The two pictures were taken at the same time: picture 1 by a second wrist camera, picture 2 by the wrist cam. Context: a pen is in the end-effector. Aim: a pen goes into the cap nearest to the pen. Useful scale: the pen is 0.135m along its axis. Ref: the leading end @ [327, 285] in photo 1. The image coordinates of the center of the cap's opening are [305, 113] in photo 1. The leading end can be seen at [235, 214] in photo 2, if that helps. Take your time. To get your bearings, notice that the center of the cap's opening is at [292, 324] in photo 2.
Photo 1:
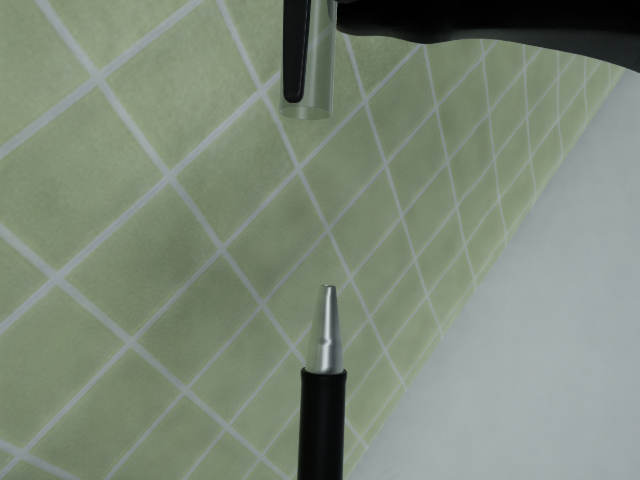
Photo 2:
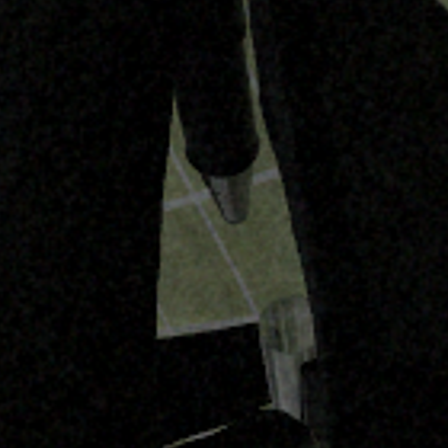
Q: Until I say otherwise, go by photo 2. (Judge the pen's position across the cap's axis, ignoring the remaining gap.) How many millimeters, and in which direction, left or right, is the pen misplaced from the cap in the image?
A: 5 mm, left
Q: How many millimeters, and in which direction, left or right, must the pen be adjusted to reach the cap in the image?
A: 5 mm, right
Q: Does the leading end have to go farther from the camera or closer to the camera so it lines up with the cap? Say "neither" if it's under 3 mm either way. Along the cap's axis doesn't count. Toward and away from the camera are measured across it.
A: neither
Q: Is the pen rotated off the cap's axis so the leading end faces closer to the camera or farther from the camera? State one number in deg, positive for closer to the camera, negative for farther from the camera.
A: 0
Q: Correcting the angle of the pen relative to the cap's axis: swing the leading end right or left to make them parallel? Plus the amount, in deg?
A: 0°
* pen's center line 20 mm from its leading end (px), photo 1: [322, 395]
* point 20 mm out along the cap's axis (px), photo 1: [300, 224]
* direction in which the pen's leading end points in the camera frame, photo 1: [0.04, -1.00, 0.02]
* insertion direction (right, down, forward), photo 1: [0.05, -1.00, 0.02]
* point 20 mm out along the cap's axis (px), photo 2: [284, 259]
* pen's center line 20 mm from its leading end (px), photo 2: [218, 124]
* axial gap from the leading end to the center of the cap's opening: 31 mm
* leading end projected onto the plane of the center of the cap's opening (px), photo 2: [254, 321]
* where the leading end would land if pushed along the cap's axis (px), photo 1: [334, 116]
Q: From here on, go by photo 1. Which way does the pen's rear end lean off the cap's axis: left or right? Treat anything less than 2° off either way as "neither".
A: neither
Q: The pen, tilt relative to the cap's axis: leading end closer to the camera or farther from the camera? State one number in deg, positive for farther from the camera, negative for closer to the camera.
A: 0
